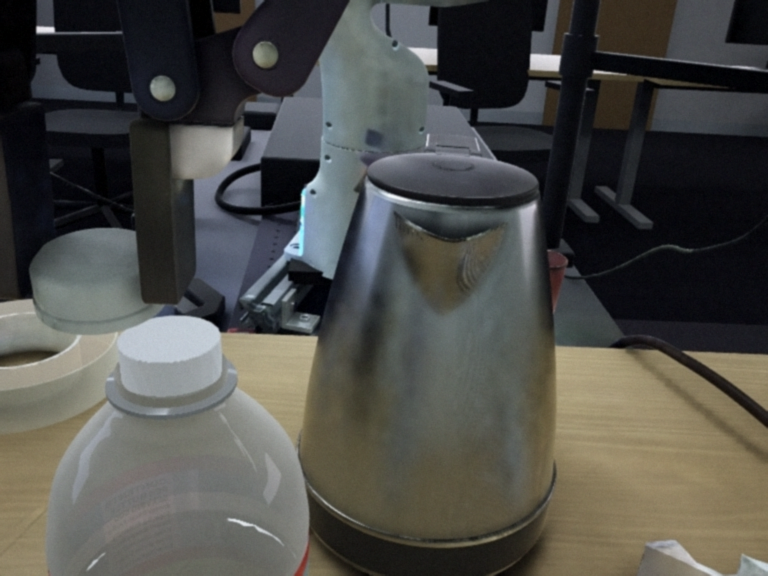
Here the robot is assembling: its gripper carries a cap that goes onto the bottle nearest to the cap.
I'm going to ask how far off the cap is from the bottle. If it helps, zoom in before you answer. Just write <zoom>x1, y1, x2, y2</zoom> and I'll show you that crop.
<zoom>0, 90, 400, 490</zoom>
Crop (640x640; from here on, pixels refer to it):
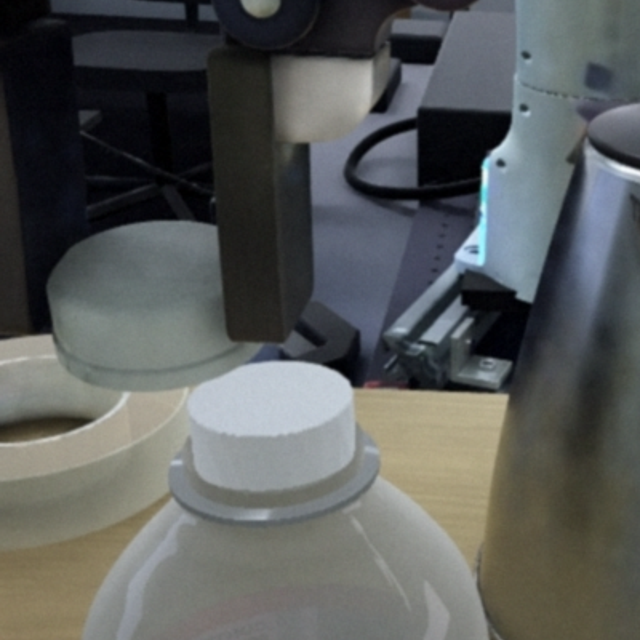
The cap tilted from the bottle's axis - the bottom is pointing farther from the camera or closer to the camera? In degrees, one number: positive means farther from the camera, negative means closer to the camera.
8
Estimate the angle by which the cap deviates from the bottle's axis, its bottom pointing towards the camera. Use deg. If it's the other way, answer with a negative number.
-8
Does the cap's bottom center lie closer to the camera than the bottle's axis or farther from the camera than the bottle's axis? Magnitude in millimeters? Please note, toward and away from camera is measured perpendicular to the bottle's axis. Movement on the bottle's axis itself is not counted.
Farther, 9.1 mm
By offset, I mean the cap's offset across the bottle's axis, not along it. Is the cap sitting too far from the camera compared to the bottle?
Yes
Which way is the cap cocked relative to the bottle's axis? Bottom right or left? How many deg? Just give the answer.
Right, 2°
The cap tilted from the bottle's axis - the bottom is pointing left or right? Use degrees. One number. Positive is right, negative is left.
2
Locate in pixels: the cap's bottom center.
x=166, y=334
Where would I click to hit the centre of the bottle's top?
x=271, y=395
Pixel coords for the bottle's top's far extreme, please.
x=265, y=360
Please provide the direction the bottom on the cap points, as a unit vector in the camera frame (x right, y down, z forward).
[-0.07, 0.85, 0.53]
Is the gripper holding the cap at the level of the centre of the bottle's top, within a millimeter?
No
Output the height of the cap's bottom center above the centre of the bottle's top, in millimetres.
6.7 mm
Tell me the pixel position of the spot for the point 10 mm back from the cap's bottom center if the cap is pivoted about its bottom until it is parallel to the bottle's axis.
x=158, y=268
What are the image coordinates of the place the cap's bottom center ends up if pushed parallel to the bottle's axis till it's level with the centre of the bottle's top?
x=170, y=376
